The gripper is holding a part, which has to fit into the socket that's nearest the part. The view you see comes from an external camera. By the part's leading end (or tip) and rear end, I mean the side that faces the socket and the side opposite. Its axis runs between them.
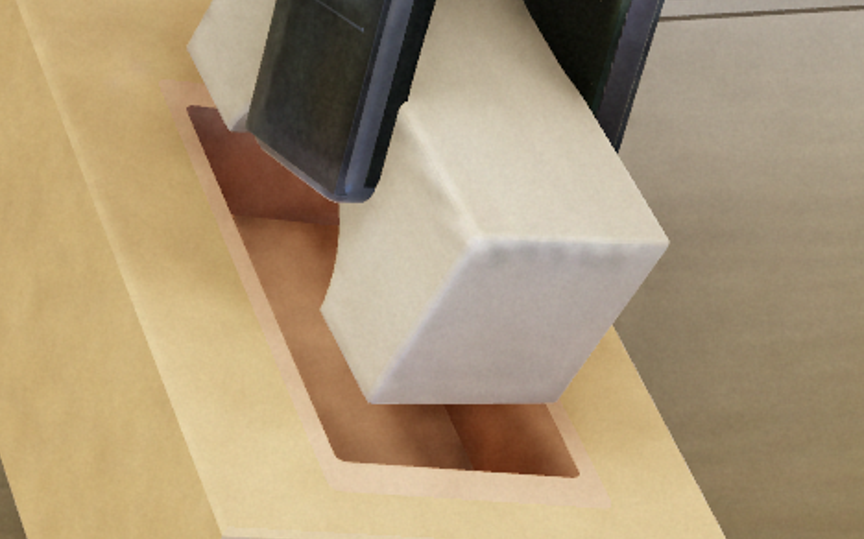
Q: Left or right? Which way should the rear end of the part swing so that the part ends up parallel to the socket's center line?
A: Left
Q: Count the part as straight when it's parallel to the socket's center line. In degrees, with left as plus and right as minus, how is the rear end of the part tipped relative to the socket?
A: -4°
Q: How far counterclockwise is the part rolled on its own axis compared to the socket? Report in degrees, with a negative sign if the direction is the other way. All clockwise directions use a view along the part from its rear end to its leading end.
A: 8
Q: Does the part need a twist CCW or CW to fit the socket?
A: It needs an 8° twist CW.
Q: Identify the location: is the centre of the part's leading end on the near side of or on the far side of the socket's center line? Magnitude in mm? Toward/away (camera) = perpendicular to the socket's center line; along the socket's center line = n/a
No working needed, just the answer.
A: Far side, 2.1 mm
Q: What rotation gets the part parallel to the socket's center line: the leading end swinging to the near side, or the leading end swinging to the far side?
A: Near side
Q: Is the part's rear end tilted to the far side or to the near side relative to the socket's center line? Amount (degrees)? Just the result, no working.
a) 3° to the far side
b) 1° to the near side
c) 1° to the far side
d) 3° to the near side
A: d
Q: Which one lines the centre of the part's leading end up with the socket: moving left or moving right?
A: Right
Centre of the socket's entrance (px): (376, 284)
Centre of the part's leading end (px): (366, 222)
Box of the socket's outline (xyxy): [183, 103, 582, 478]
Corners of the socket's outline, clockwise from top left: (183, 103), (410, 132), (582, 478), (336, 461)
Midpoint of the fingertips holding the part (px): (419, 169)
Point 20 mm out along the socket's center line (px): (439, 164)
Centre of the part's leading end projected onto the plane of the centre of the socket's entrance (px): (347, 259)
